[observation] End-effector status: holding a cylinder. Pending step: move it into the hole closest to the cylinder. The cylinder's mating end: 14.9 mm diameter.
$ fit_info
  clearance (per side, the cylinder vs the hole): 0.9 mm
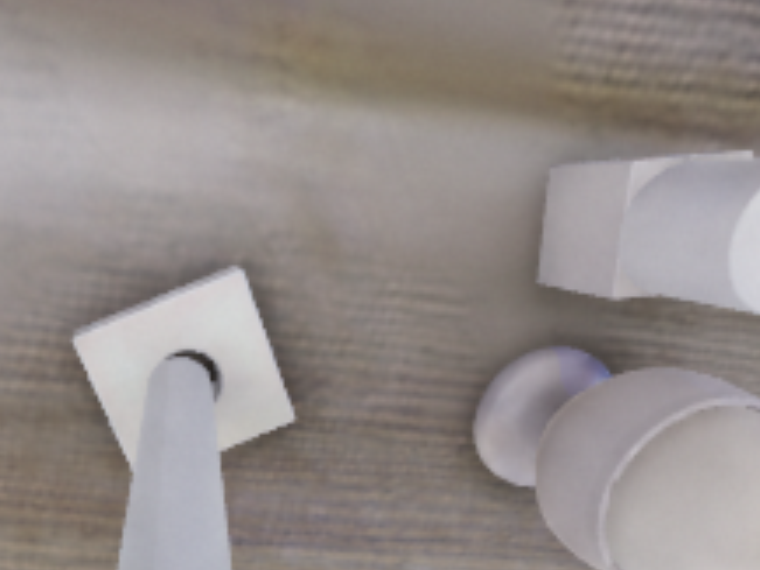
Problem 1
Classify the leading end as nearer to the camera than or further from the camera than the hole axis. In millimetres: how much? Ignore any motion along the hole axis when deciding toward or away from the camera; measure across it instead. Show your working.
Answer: Leading end at (179, 387), hole at (188, 383)
Gap along the axis ≈ 17.1 mm
Pushed straight in, it lands at (173, 368)
Its miss has a component of 18.8 px nearer to the camera
Scale that way ≈ 3.78 px/mm
Offset = 18.8 / 3.78 = 5.0 mm
So: nearer, 5.0 mm
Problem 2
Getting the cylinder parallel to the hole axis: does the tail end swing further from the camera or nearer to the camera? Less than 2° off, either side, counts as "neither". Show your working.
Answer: Leading end at (179, 387)
50 mm back along its center line: (172, 494)
If it were straight, that would be at (208, 474)
The difference has a component of 7.5 px further from the camera
At about 5.67 px/mm, that's 7.5 / 5.67 = 1.3 mm
Its tail end leans asin(1.3 / 50) = 1° that way, so its leading end points nearer to the camera
So: neither
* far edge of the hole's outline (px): (199, 413)
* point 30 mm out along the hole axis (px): (202, 421)
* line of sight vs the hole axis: 17°
